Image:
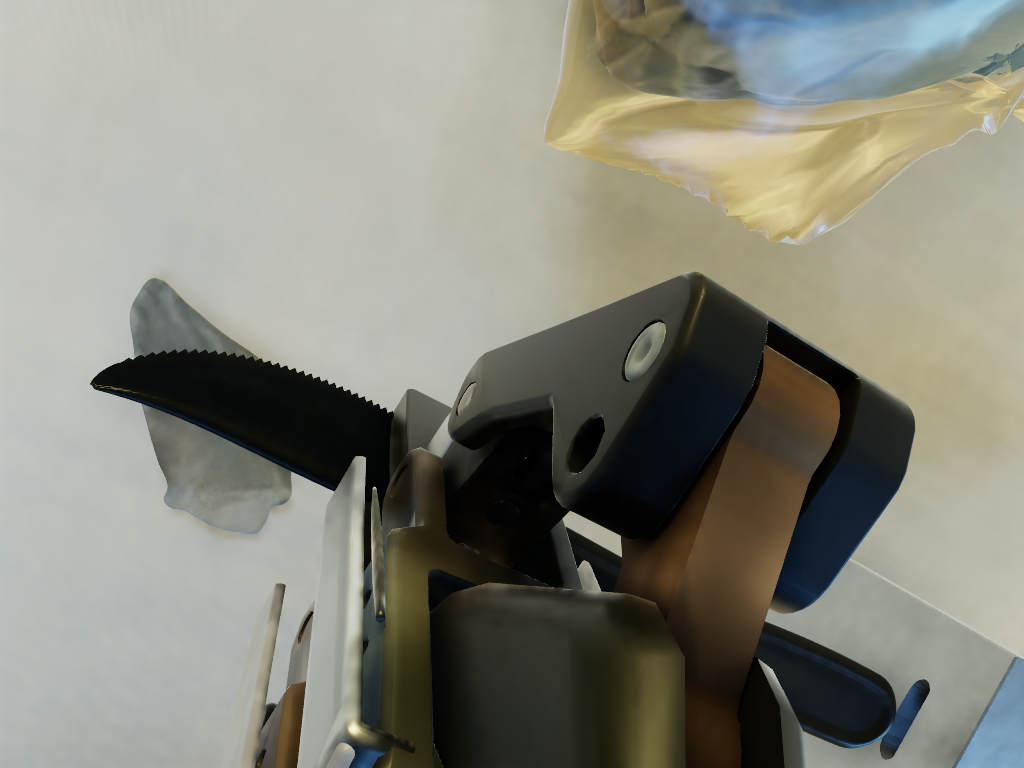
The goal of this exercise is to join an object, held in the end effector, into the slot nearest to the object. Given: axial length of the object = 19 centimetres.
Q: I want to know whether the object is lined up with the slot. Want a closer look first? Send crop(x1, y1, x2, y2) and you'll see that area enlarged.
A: crop(744, 488, 1024, 768)
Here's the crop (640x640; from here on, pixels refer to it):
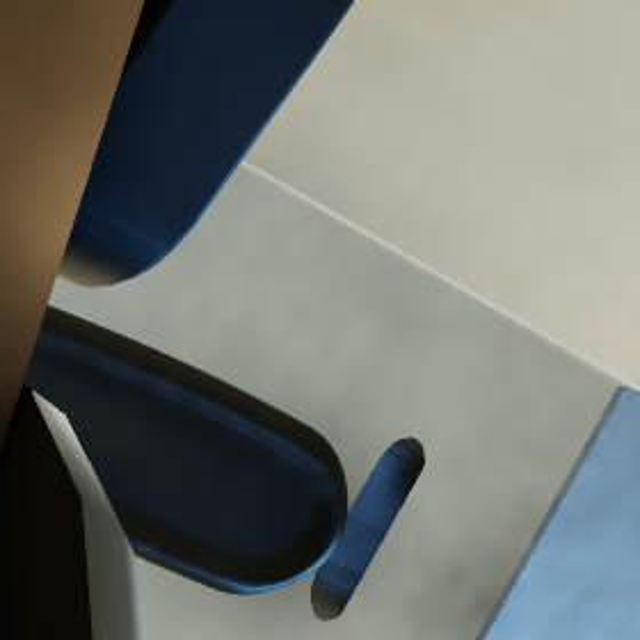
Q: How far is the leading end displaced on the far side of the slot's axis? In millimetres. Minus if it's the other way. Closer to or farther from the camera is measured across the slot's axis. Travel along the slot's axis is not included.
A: -4.9
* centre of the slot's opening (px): (364, 526)
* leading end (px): (331, 539)
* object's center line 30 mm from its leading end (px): (109, 430)
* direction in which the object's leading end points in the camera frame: [0.85, 0.46, 0.25]
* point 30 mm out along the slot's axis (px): (152, 424)
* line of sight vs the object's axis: 46 degrees
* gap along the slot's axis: 8.3 mm
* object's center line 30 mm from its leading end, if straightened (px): (110, 434)
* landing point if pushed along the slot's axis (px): (389, 567)
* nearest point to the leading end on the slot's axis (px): (307, 499)
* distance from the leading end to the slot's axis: 5.6 mm
